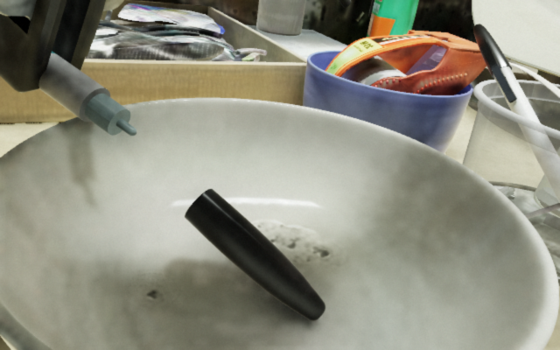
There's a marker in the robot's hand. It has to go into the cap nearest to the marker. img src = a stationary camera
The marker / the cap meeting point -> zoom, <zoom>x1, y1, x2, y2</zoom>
<zoom>10, 10, 220, 220</zoom>
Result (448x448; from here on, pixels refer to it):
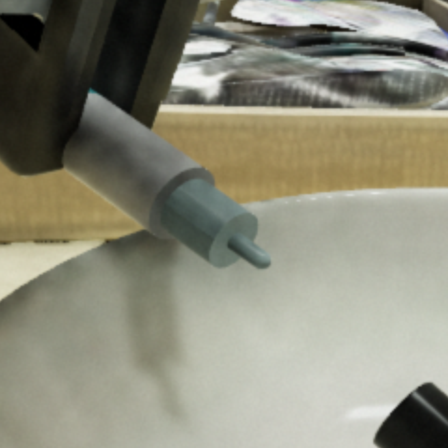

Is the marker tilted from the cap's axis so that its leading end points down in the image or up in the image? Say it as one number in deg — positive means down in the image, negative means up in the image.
-6.2

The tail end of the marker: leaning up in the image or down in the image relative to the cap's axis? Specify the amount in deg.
6.2° down

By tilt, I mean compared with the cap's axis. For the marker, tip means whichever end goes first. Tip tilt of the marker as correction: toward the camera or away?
As correction, the tip should be tilted 5.1° away from the camera.

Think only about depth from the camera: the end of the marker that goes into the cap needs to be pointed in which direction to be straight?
Away from the camera

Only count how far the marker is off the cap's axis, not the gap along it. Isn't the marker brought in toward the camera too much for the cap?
Yes

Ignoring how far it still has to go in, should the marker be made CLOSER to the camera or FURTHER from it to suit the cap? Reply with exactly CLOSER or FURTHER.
FURTHER

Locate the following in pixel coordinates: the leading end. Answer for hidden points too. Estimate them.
(269, 265)

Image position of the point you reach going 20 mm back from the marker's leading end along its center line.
(165, 192)

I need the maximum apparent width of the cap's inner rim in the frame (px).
74

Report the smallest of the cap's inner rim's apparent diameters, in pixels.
14

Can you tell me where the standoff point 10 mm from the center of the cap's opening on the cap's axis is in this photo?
(352, 366)

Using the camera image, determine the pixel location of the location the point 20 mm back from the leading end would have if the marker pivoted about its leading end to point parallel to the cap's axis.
(171, 176)

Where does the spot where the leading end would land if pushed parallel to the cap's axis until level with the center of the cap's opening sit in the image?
(410, 393)

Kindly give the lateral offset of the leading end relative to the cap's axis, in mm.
6
